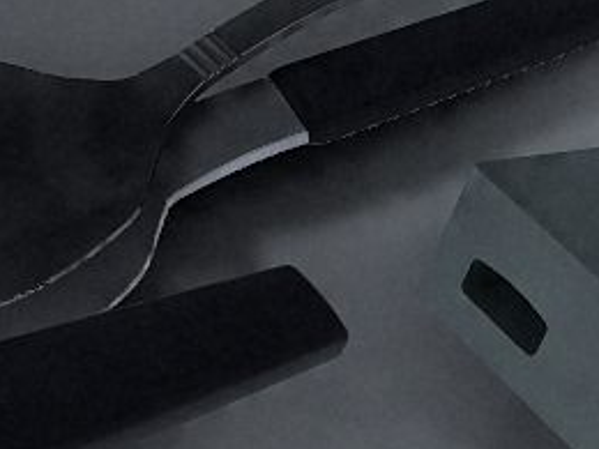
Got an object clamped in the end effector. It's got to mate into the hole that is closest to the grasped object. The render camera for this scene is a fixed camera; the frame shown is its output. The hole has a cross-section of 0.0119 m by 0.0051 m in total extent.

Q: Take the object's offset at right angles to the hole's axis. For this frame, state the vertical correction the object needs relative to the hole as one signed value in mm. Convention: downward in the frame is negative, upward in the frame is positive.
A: -4.0 mm

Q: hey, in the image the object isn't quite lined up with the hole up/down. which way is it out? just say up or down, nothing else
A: up

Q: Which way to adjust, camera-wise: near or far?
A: Far.

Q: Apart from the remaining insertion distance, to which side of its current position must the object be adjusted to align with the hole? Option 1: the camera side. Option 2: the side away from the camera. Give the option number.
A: 2

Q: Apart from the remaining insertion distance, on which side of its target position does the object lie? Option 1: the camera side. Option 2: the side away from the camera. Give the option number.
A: 1

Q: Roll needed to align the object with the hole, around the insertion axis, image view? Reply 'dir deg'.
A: ccw 5

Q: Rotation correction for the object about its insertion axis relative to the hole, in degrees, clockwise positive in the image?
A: -5

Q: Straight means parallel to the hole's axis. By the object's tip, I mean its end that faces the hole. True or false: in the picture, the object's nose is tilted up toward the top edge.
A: True

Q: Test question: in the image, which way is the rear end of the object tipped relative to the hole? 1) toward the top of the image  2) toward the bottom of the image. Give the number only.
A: 2

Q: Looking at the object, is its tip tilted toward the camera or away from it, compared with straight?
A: toward

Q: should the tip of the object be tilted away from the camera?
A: yes

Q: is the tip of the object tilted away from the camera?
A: no
